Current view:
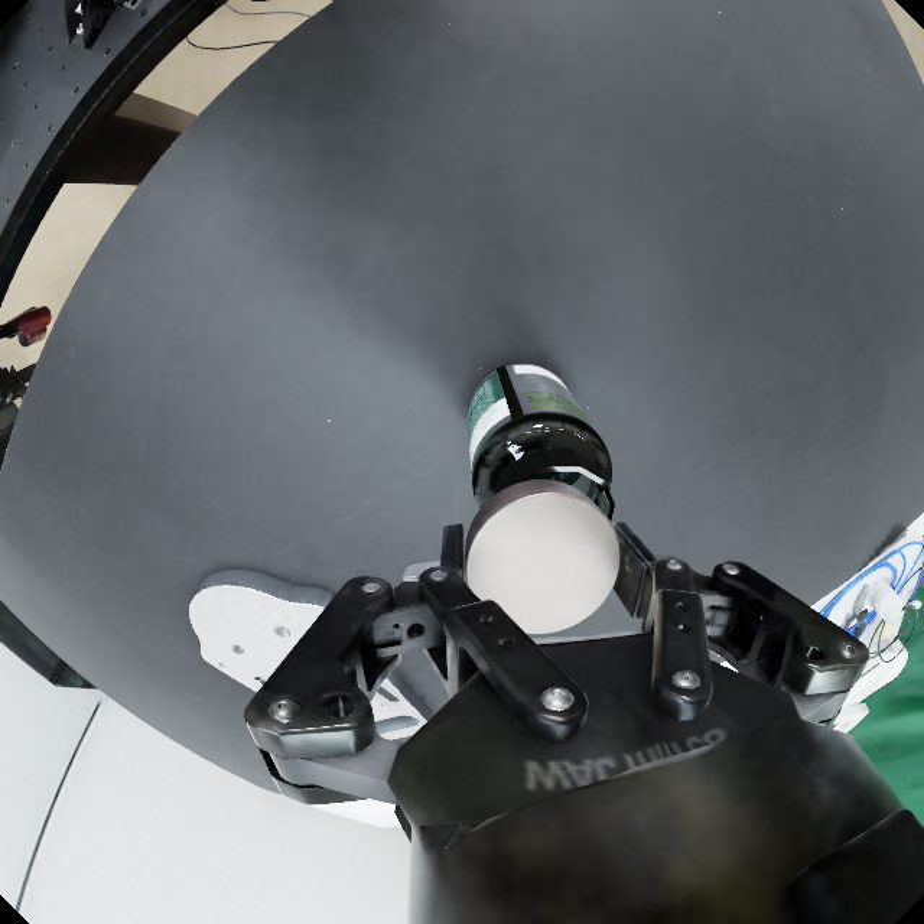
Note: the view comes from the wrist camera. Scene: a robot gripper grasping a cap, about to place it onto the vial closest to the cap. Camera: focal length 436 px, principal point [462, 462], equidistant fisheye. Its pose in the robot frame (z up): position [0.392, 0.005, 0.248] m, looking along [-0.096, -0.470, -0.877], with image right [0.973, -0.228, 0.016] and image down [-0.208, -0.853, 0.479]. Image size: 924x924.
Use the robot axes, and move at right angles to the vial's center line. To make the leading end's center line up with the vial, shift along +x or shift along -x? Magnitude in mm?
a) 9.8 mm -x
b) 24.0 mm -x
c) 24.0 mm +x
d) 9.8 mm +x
d
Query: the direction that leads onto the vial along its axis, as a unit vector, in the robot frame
[0.00, 0.00, -1.00]
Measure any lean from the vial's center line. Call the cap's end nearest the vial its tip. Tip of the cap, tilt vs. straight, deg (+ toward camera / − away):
-16°
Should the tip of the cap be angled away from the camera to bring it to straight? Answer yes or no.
no
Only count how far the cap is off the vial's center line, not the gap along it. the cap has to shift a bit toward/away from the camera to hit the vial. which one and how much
toward, 3.2 mm
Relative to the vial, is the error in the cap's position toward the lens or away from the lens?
Away from the lens
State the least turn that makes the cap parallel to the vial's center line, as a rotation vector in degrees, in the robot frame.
[16, -3, 0]
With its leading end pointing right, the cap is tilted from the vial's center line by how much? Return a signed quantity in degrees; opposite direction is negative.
-5
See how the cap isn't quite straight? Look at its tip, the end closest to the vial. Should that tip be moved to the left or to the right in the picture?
Right
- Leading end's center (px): [537, 548]
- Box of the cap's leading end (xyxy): [465, 479, 605, 609]
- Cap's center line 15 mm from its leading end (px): [544, 565]
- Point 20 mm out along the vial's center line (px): [567, 552]
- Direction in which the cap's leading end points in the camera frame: [-0.01, -0.21, 0.98]
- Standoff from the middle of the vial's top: 9.9 mm
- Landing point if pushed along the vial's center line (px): [533, 532]
